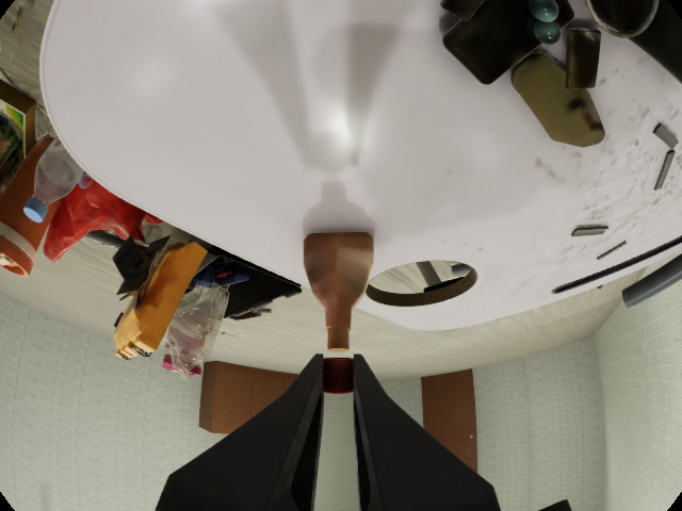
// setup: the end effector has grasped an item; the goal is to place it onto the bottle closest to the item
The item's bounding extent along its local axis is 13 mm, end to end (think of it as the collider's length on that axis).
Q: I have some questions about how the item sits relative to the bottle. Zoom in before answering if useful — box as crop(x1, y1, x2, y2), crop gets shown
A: crop(300, 310, 410, 420)
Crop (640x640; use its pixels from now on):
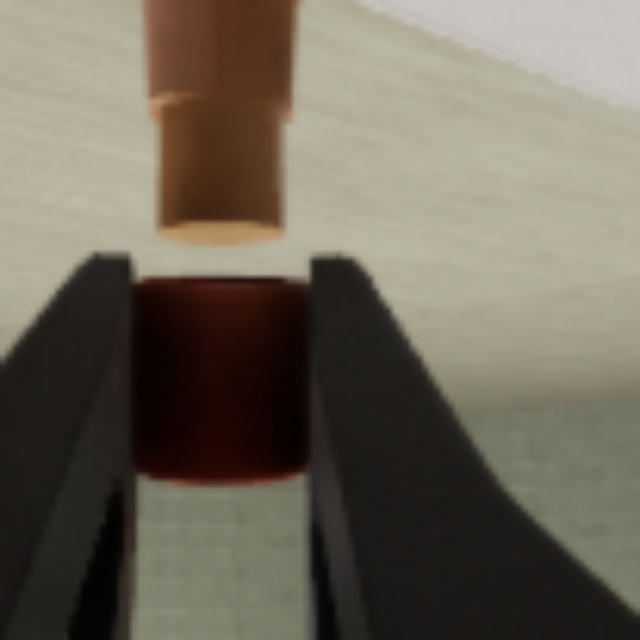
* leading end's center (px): x=221, y=279
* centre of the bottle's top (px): x=221, y=234
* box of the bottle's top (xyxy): [156, 222, 285, 245]
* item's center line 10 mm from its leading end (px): x=220, y=425
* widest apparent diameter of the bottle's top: 129 px
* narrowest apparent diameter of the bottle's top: 23 px
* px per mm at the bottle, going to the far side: 2.4
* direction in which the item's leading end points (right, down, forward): [0.00, -0.95, 0.31]
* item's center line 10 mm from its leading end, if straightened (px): x=221, y=426
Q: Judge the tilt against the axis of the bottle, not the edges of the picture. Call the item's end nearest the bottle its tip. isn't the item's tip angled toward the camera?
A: yes
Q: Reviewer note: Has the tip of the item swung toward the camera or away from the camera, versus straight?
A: The tip has swung 12° toward the camera.
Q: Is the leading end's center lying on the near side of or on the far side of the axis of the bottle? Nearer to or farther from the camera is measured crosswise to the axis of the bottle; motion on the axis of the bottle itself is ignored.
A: near side
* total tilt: 12°
